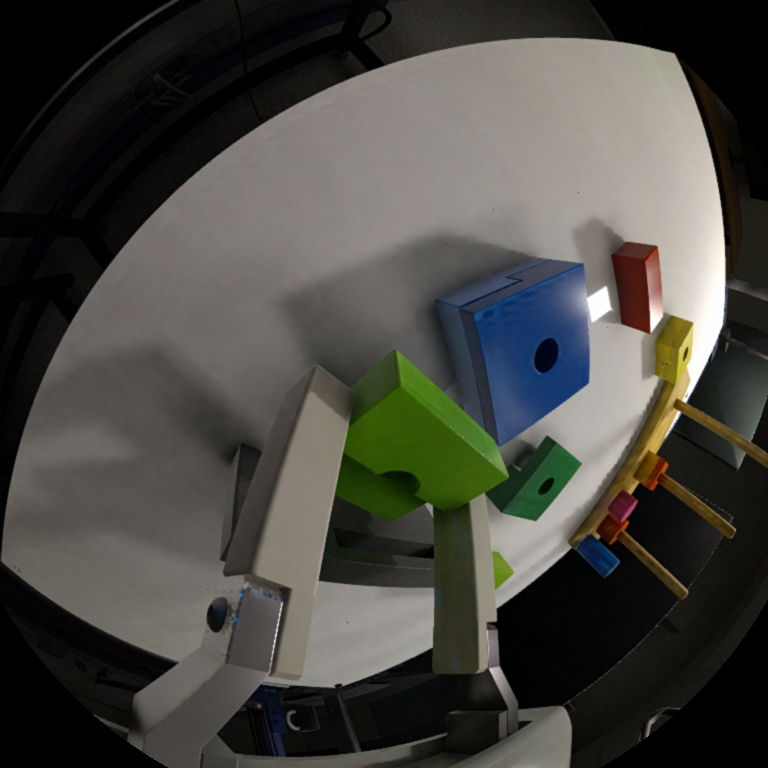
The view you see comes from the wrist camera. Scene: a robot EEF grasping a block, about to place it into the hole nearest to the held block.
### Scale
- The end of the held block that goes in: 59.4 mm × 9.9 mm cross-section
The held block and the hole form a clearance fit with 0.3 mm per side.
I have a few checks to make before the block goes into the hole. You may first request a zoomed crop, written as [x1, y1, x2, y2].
[90, 320, 510, 740]
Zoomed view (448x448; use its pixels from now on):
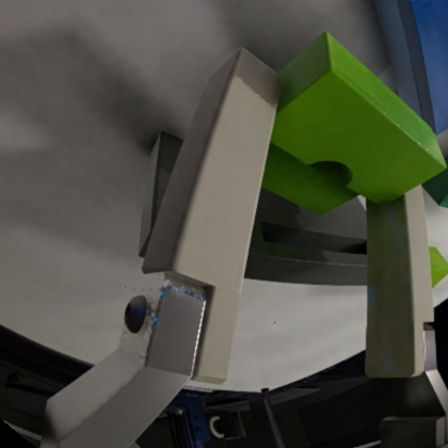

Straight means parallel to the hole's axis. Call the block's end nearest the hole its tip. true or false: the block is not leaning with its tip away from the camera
false

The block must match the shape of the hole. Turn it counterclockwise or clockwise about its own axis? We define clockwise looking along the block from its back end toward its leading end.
counterclockwise

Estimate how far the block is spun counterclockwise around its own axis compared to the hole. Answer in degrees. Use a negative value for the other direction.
-6

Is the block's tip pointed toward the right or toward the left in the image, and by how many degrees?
Toward the left, 18°

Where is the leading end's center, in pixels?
(268, 180)

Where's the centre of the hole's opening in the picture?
(323, 241)

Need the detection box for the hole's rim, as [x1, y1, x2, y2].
[258, 220, 376, 255]

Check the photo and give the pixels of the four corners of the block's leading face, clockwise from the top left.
(209, 135), (320, 197), (321, 216), (203, 154)

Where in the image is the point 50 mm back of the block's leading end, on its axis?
(366, 113)

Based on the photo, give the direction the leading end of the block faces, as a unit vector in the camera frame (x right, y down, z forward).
[-0.70, 0.60, 0.38]

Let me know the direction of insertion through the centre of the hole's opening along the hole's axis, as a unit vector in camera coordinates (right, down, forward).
[-0.54, 0.83, 0.16]

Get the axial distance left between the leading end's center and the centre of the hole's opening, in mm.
10.5 mm

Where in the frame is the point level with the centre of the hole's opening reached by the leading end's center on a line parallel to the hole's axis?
(256, 197)

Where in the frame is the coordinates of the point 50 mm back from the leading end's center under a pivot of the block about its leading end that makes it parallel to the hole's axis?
(339, 78)
